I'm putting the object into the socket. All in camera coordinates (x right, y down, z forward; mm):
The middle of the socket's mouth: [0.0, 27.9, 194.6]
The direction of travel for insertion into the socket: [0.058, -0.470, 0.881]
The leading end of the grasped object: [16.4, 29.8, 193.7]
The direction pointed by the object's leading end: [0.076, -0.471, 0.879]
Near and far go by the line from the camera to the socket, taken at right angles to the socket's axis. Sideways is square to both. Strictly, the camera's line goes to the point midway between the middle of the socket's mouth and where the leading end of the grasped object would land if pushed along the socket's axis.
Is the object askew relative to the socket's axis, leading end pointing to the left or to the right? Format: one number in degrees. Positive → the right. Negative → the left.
1
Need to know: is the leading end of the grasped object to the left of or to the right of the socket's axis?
Right
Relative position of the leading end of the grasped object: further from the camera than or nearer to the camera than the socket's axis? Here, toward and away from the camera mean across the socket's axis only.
Further
